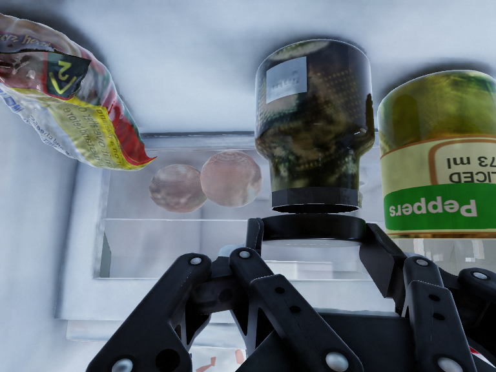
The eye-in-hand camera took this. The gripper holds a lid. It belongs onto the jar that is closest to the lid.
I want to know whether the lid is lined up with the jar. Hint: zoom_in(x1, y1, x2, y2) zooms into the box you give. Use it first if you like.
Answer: zoom_in(180, 120, 380, 320)
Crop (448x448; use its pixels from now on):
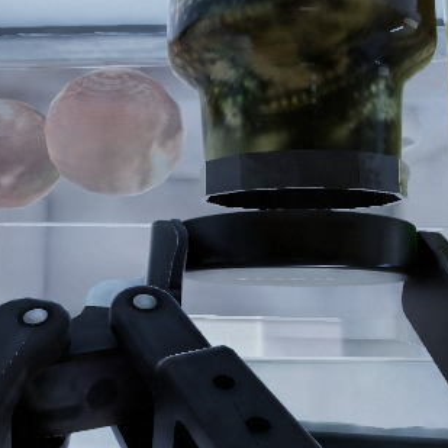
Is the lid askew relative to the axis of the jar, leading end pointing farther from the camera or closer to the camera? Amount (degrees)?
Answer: 4 degrees farther
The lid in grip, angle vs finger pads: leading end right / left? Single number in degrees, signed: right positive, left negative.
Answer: -1
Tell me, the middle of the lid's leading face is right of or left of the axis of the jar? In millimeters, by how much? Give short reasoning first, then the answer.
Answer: Leading end at (289, 229), jar at (300, 200)
Gap along the axis ≈ 8.0 mm
Pushed straight on, it lands at (289, 198)
Its miss has a component of 11.4 px left
Scale that way ≈ 4.0 px/mm
Offset = 11.4 / 4.0 = 2.8 mm
So: 2.8 mm left
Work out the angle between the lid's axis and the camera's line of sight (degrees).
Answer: 81
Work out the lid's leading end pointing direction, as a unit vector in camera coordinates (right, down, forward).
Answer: [0.03, -0.96, 0.27]
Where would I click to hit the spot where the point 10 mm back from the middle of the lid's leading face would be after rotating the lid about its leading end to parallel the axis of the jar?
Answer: (290, 270)
